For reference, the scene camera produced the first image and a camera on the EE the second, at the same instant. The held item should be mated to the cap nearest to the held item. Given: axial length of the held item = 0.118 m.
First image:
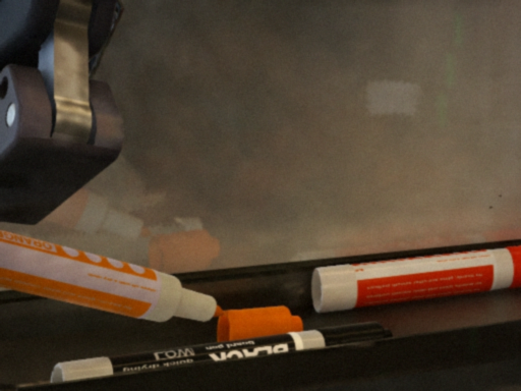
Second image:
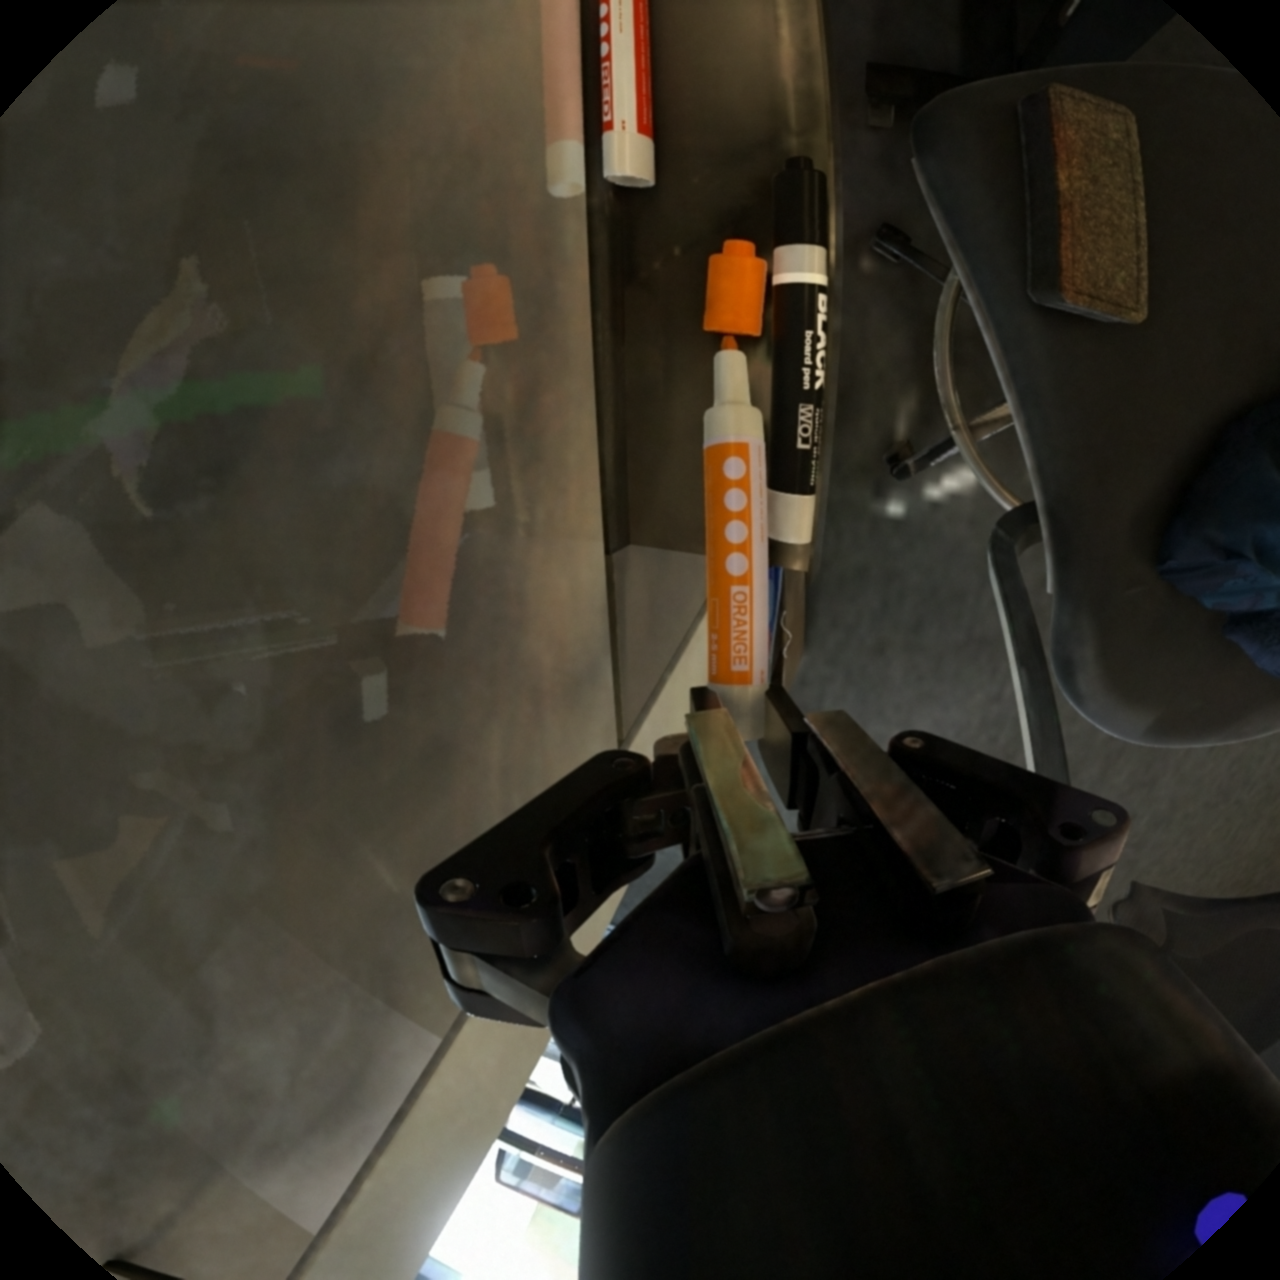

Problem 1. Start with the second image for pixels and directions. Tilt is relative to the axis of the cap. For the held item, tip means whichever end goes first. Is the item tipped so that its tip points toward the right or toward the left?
Its tip points toward the left.
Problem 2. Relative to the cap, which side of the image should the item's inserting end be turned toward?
Right
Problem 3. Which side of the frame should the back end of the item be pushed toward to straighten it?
Left
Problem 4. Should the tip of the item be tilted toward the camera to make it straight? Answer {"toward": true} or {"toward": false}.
{"toward": true}
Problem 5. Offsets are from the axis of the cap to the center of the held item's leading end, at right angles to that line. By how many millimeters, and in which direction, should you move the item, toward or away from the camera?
9 mm away from the camera
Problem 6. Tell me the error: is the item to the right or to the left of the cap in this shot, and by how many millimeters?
To the left, 1 millimeter
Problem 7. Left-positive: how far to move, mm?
-1 mm
